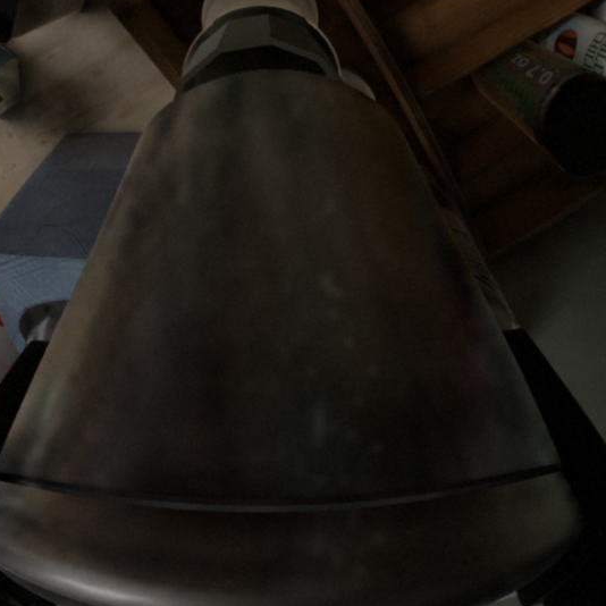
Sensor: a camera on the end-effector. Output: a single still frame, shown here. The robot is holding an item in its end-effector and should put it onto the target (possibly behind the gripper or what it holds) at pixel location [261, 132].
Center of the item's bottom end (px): [272, 187]
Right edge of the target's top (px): [355, 131]
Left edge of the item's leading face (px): [135, 190]
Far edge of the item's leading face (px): [272, 265]
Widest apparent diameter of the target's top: 187 px
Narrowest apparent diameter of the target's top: 172 px
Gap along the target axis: 25.1 mm
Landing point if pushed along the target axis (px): [269, 130]
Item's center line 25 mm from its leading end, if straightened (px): [275, 287]
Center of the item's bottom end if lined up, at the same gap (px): [261, 190]
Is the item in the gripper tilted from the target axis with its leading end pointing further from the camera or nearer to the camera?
Nearer
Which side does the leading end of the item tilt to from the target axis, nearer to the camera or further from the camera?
Nearer
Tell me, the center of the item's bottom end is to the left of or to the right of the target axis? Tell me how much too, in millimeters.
Right, 1.8 mm
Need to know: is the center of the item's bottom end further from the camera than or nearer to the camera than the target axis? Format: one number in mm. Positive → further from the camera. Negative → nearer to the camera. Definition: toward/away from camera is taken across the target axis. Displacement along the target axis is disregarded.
-0.5
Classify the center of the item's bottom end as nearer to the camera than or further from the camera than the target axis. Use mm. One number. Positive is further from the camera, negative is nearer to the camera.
-0.5
